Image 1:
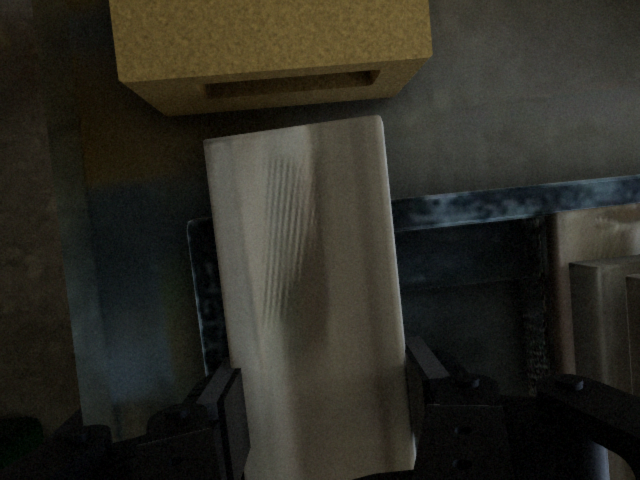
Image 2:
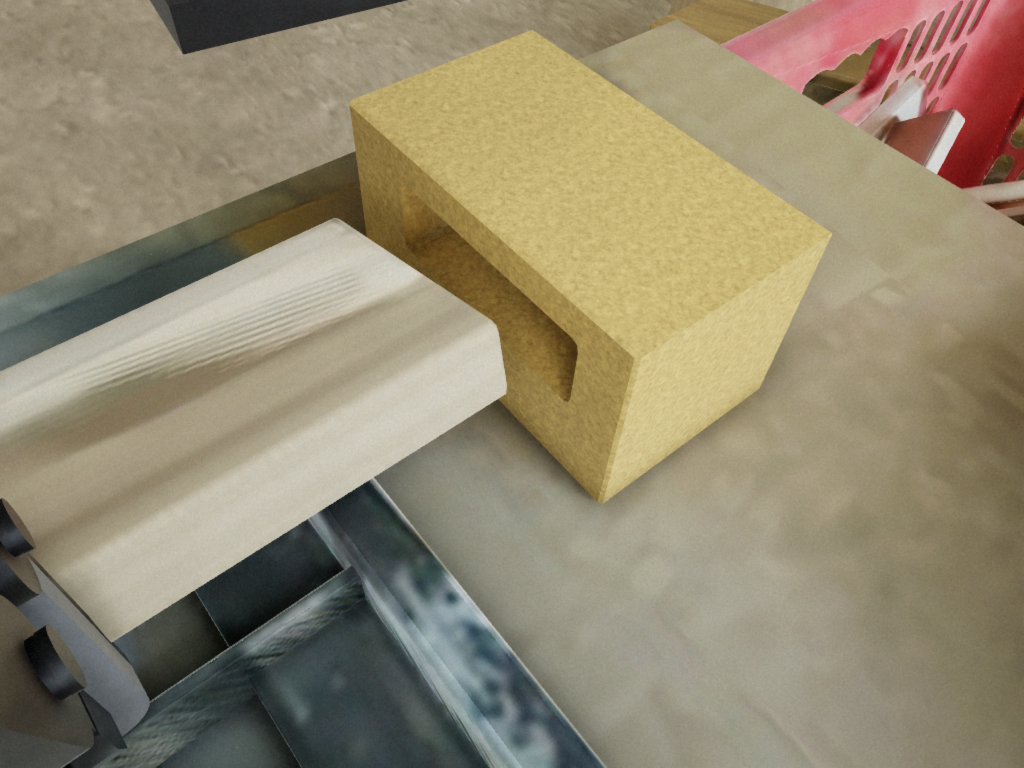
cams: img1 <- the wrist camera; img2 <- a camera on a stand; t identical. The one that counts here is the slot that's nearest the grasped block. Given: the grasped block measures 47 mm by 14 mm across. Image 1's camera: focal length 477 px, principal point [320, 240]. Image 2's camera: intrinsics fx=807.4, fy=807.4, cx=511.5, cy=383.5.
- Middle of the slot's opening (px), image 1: [289, 85]
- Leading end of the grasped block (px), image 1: [293, 131]
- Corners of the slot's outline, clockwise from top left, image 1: [194, 84], [382, 69], [372, 85], [205, 99]
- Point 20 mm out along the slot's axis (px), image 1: [296, 157]
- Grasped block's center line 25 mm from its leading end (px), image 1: [303, 224]
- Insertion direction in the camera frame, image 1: [-0.10, -0.99, -0.07]
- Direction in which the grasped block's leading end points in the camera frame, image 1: [-0.11, -0.99, -0.06]
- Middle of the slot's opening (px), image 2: [481, 289]
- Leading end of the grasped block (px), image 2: [415, 298]
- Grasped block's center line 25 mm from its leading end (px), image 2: [279, 370]
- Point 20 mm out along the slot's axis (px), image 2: [386, 340]
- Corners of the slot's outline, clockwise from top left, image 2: [400, 180], [579, 344], [569, 406], [405, 246]
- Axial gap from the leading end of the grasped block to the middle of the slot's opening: 13.6 mm
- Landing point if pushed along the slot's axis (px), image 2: [481, 263]
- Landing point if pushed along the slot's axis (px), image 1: [288, 79]
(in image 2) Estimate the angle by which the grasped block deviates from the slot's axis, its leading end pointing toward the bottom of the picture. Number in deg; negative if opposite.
-0.4
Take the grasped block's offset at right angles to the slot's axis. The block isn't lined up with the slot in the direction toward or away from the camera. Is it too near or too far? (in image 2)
Too near
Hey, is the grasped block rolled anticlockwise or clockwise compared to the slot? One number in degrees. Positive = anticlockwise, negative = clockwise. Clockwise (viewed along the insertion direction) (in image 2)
14.4
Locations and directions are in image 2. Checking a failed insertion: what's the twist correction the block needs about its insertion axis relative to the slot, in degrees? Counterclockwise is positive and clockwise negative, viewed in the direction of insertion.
-14.4°
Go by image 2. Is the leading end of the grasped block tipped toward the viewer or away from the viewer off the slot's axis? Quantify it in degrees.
0.6° away
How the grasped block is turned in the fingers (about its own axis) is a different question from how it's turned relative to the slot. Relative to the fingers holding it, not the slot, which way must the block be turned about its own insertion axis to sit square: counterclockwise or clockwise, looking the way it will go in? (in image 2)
Clockwise
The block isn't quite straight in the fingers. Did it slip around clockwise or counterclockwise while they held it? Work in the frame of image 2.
It slipped around counterclockwise, 10.8 degrees.
